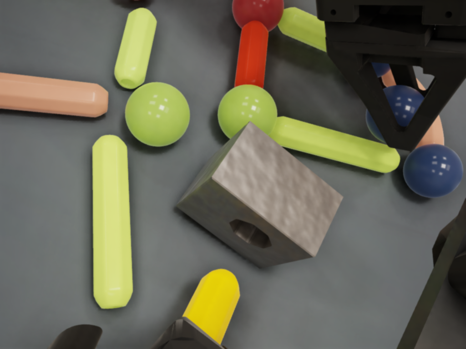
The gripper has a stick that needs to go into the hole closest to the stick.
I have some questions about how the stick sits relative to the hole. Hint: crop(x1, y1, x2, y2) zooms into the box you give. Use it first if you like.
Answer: crop(120, 179, 290, 349)
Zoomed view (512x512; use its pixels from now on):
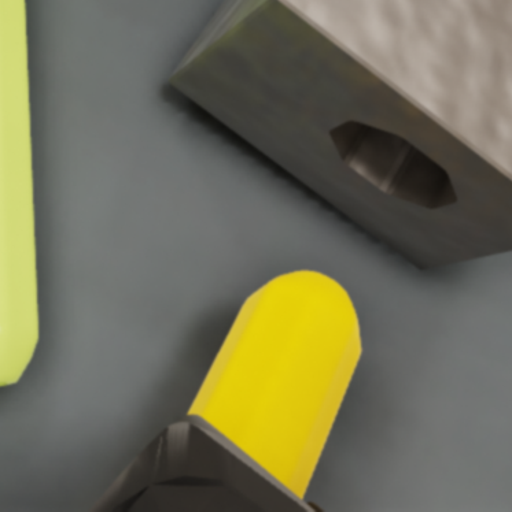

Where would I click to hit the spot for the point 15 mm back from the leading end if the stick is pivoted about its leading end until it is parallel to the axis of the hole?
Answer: (267, 381)

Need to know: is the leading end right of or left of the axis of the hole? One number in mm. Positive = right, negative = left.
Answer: 0

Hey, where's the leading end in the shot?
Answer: (317, 295)

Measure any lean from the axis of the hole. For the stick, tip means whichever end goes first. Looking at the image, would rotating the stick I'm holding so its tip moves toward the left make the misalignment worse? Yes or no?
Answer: Yes

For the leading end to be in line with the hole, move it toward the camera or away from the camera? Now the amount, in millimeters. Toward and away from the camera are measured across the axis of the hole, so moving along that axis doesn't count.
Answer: Toward, 2 mm

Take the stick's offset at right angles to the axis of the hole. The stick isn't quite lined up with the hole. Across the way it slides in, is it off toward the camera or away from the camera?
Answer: away

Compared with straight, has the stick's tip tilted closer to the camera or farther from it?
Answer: Farther from the camera.

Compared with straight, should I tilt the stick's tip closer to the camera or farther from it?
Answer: Closer to the camera.

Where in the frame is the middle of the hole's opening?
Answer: (392, 166)

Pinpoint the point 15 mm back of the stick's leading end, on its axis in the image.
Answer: (281, 372)

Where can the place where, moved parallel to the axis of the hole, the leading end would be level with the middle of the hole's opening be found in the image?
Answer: (389, 169)

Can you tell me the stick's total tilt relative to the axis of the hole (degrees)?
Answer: 21°
